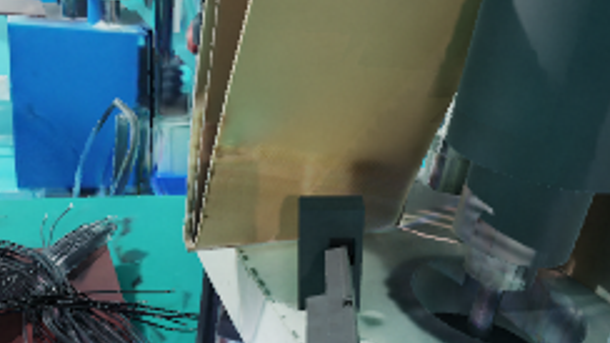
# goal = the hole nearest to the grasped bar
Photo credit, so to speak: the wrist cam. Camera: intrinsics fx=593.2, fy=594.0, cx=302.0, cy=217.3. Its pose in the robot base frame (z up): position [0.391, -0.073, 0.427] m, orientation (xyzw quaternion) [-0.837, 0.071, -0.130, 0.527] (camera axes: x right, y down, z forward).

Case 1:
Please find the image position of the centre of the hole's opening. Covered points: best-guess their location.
(341, 251)

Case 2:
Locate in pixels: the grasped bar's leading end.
(337, 258)

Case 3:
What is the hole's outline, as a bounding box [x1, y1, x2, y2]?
[328, 238, 355, 264]

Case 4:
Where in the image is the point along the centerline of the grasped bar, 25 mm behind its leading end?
(339, 283)

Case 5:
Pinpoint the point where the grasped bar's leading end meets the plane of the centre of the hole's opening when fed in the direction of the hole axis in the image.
(336, 247)

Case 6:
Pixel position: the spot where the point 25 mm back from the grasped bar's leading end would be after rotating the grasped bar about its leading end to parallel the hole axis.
(340, 282)

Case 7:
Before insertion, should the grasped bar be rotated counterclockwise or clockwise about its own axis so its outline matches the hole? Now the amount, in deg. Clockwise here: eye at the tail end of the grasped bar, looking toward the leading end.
Unclear from this view: probably between 21° clockwise and 7° counterclockwise. I'd look again from closer, or from another side.

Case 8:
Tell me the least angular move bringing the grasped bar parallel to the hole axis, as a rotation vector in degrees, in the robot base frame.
[-1, 0, 1]

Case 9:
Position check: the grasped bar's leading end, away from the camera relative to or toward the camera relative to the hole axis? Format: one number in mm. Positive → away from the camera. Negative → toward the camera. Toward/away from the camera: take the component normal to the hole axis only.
-3

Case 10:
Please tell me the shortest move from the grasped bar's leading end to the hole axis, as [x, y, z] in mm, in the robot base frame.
[3.1, -0.8, -2.1]

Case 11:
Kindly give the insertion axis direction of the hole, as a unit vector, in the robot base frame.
[0.26, 0.97, 0.00]

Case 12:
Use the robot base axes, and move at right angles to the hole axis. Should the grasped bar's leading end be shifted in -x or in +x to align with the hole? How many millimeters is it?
3 mm +x

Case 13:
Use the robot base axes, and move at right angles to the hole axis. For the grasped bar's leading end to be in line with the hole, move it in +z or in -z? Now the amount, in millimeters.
2 mm -z

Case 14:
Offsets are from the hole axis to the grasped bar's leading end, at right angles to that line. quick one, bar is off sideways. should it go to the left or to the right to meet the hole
to the right
